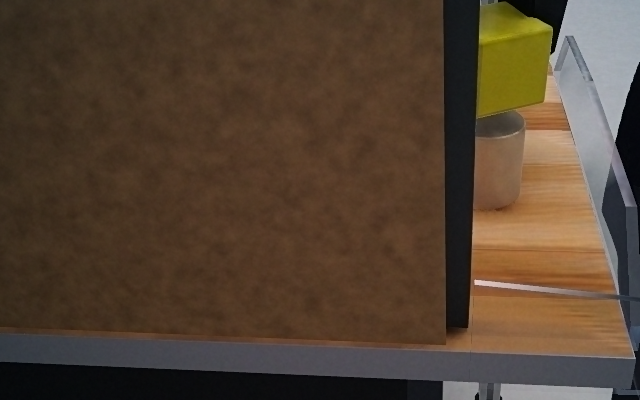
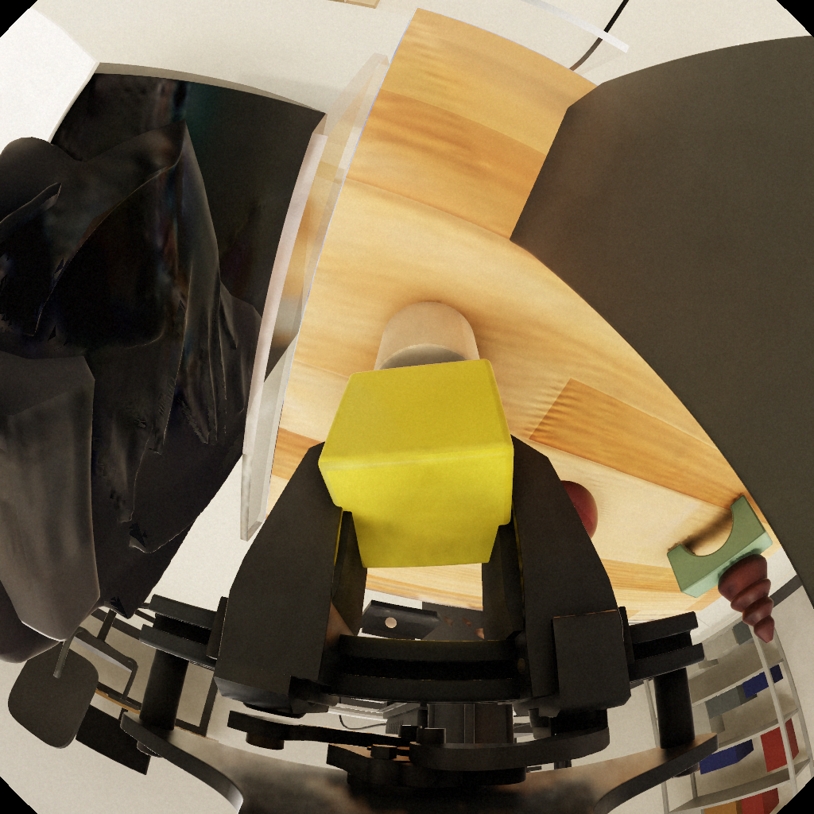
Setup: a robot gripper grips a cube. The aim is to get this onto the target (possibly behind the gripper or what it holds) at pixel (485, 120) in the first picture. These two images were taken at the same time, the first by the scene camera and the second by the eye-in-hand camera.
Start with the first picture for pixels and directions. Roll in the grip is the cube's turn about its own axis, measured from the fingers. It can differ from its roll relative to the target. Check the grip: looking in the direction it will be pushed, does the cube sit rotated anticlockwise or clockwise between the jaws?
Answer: It sits rotated anticlockwise between the jaws.
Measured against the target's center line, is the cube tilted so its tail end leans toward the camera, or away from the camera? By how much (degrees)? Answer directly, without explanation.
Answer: toward, 1 degree
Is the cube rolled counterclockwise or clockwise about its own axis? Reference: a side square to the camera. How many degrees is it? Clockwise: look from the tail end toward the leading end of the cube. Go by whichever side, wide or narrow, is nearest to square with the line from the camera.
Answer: counterclockwise, 34 degrees
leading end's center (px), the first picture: [487, 95]
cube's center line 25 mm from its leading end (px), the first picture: [492, 29]
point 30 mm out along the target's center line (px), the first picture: [490, 41]
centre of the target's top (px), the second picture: [427, 397]
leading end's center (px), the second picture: [427, 421]
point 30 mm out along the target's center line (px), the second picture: [426, 489]
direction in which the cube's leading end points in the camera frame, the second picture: [0.06, -0.56, 0.83]
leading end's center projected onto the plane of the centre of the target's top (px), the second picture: [427, 397]
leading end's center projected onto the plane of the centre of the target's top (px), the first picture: [485, 119]
